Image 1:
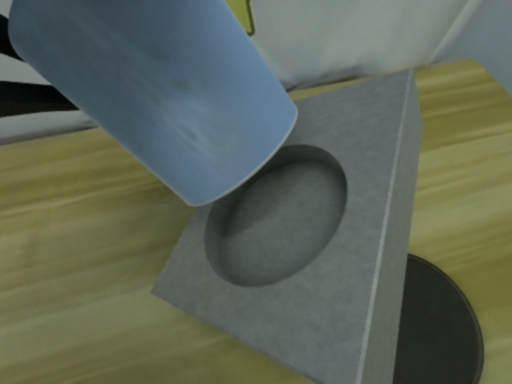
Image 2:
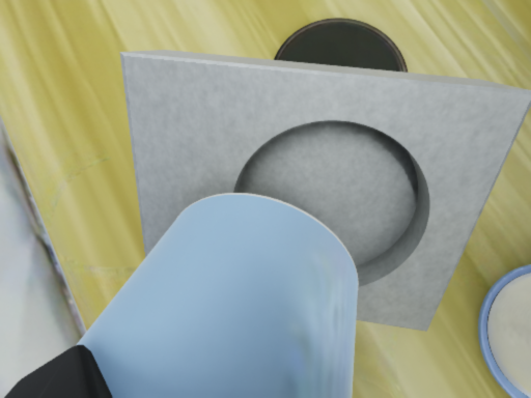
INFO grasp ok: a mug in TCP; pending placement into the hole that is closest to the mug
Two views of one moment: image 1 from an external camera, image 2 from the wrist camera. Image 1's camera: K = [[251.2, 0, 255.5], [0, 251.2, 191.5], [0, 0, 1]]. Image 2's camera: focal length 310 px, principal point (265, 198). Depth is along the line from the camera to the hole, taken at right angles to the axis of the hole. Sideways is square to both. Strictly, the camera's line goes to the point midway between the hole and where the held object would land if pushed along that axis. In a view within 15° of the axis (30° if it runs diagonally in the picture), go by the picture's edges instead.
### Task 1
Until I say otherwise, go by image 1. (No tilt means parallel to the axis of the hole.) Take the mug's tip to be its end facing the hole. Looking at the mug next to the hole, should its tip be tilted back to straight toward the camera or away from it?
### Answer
Its tip should be tilted back away from the camera.
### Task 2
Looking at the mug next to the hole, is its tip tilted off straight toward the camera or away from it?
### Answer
Its tip is tilted off toward the camera.
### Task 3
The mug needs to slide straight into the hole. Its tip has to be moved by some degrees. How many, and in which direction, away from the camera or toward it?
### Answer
12 degrees, away from the camera.
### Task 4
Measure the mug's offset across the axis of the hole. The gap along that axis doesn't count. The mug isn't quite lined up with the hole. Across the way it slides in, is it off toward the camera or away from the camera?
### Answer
away
